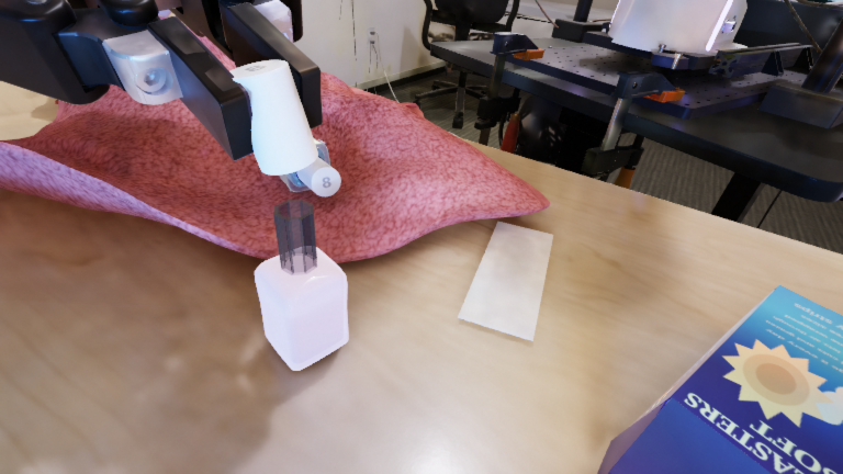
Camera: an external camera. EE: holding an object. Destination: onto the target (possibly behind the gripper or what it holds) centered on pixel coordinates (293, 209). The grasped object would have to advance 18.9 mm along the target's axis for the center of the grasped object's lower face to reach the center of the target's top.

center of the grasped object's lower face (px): (289, 161)
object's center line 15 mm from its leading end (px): (272, 113)
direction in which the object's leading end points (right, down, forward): [0.14, 0.79, 0.60]
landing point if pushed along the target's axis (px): (295, 213)
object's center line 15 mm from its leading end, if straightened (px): (284, 112)

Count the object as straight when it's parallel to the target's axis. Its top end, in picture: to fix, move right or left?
right

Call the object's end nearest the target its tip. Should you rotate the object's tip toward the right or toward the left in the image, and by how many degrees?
Toward the left, 13°

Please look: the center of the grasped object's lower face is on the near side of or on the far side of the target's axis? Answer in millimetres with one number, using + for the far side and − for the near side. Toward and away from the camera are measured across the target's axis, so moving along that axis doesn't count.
-3

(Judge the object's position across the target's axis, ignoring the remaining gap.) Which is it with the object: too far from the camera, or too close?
Too close to the camera, 3 mm.
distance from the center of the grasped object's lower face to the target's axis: 3 mm
